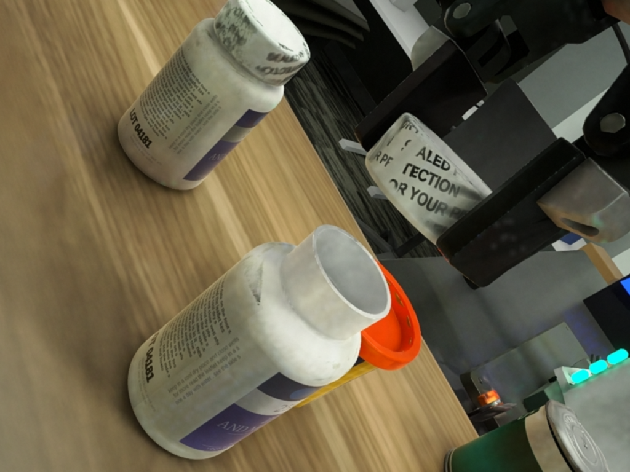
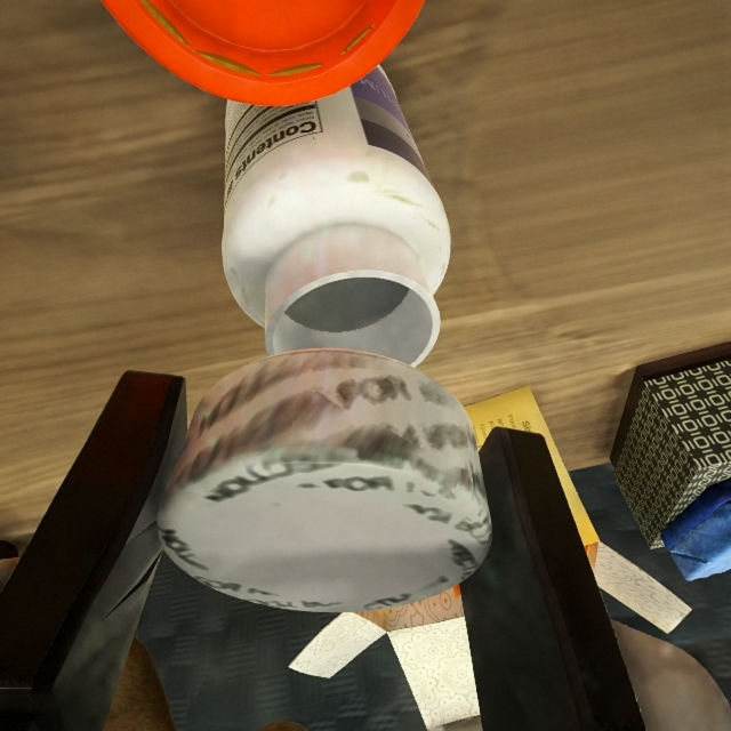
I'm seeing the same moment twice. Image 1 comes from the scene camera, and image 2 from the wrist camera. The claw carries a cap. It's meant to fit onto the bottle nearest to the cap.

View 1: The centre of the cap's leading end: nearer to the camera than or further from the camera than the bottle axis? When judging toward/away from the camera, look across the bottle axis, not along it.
further

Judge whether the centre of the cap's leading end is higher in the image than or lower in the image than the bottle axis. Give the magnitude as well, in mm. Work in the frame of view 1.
4 mm higher

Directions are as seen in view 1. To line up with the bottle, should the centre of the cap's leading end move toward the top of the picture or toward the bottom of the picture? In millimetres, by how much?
4 mm down

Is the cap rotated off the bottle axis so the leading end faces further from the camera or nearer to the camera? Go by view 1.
nearer

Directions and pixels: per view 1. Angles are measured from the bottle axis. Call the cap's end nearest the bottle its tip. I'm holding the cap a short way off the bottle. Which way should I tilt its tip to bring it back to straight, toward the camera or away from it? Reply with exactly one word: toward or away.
away

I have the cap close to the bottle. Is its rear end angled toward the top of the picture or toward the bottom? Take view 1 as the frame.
Top

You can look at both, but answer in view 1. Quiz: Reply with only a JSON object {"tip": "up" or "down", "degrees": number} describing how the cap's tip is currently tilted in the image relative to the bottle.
{"tip": "down", "degrees": 7}
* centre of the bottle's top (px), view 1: [353, 269]
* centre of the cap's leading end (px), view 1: [413, 208]
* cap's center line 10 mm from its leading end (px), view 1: [440, 182]
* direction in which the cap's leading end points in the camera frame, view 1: [-0.67, 0.68, 0.31]
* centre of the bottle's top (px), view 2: [354, 339]
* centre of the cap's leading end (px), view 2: [335, 440]
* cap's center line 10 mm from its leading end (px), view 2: [331, 503]
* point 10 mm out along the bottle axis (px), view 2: [362, 384]
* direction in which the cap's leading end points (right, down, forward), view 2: [0.02, -0.71, 0.71]
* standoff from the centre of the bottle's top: 23 mm
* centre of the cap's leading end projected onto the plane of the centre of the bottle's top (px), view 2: [319, 326]
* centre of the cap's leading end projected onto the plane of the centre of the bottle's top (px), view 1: [353, 253]

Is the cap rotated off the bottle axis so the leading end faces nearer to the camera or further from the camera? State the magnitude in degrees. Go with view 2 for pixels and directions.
6 degrees further

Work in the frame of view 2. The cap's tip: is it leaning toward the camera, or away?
away

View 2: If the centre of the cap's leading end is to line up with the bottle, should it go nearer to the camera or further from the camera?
further

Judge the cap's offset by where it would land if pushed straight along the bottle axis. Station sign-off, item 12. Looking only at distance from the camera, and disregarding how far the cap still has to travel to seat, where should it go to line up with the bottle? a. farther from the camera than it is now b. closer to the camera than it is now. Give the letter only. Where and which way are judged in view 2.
a
